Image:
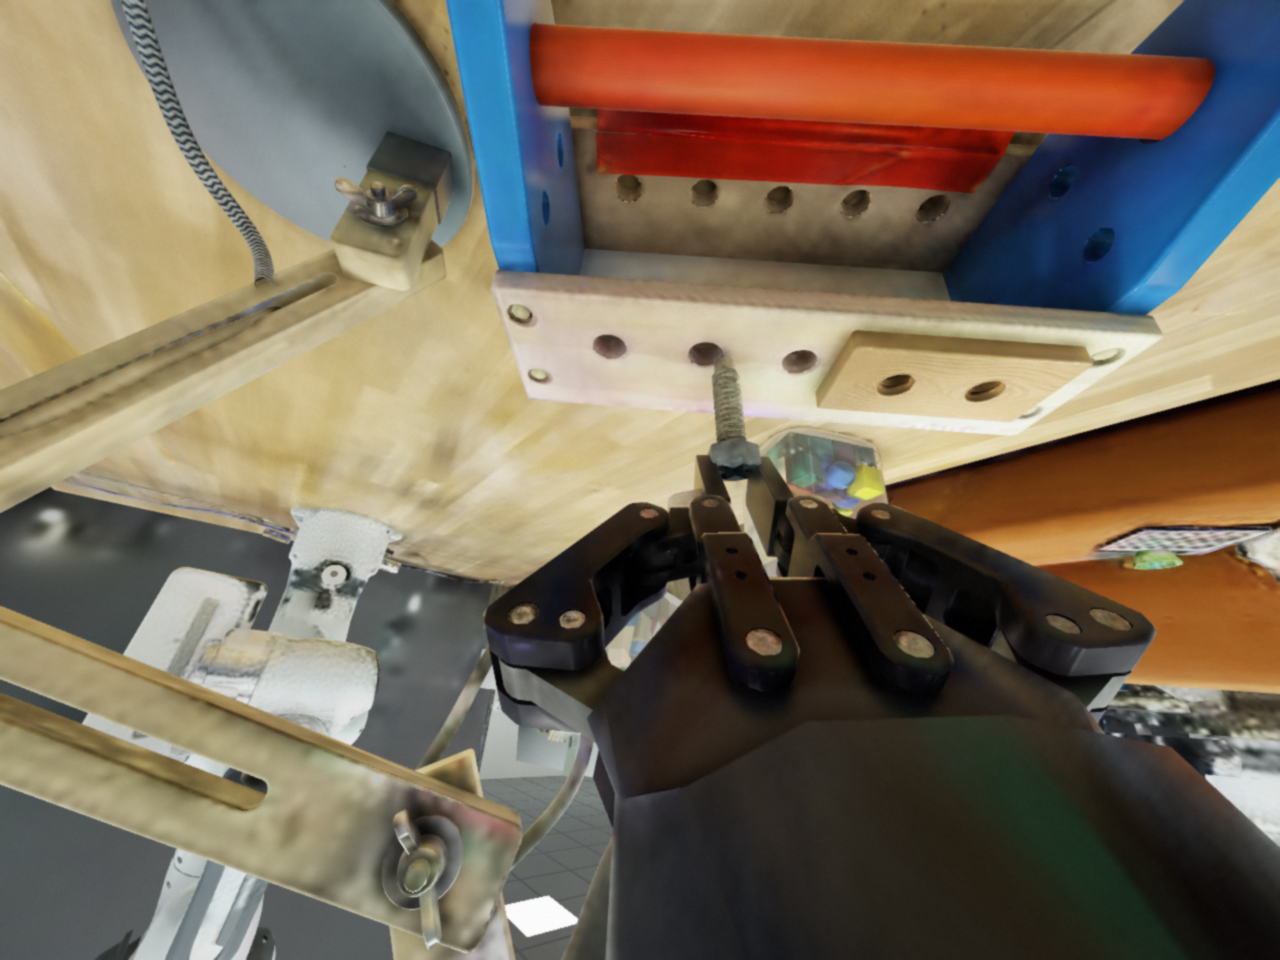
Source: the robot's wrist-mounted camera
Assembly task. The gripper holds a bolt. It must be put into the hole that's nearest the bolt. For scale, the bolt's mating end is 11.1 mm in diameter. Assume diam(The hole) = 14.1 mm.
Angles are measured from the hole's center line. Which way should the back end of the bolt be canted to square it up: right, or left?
It should be canted left.

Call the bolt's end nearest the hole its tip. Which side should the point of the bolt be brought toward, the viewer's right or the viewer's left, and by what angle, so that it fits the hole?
The viewer's right, 4°

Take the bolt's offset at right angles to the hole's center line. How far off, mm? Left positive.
-8.0 mm

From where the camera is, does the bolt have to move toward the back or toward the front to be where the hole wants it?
front

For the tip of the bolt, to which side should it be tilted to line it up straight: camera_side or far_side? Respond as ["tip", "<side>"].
["tip", "far_side"]

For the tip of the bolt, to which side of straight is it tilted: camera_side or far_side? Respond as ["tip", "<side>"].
["tip", "camera_side"]

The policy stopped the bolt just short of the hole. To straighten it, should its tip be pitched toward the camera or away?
Its tip should be pitched away from the camera.
